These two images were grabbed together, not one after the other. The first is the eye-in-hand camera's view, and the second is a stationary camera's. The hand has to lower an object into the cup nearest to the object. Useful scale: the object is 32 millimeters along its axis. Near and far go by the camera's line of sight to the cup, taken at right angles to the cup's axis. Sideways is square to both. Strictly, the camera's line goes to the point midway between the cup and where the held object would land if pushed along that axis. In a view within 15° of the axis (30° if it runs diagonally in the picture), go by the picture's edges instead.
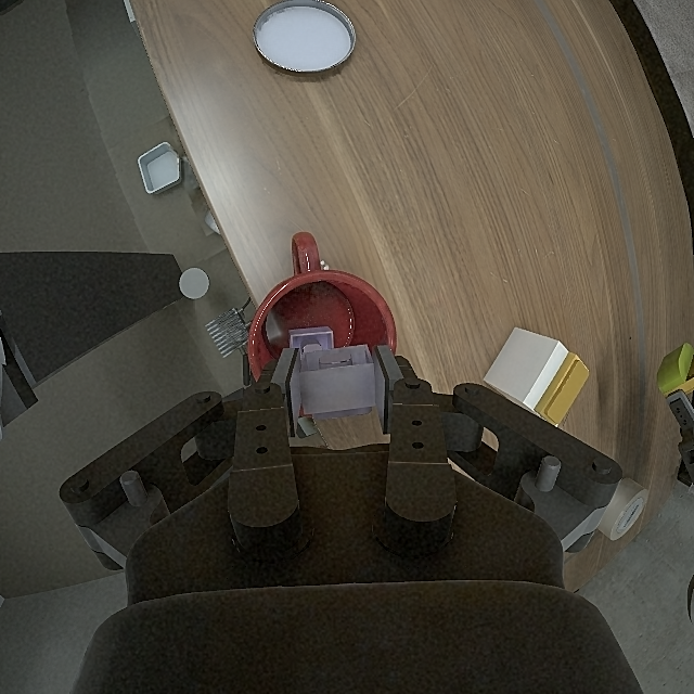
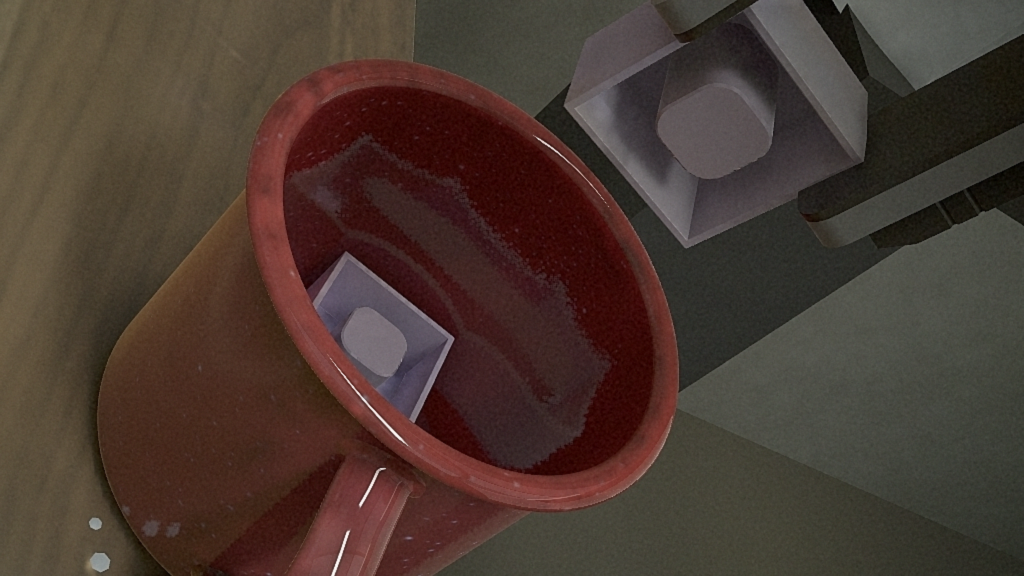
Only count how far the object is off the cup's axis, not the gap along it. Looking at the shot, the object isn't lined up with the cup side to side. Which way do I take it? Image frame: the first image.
Right
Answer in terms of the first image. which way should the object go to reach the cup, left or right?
right
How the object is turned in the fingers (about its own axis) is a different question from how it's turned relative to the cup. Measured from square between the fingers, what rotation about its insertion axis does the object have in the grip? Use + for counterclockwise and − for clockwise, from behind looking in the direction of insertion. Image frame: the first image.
6°
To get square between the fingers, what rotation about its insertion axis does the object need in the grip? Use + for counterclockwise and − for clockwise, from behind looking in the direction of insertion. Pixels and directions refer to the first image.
-6°
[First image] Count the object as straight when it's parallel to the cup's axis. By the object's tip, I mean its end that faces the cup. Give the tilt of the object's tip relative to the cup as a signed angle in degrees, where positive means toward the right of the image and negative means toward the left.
+12°
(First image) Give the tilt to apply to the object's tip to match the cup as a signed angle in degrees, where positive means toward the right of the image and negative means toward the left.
-12°
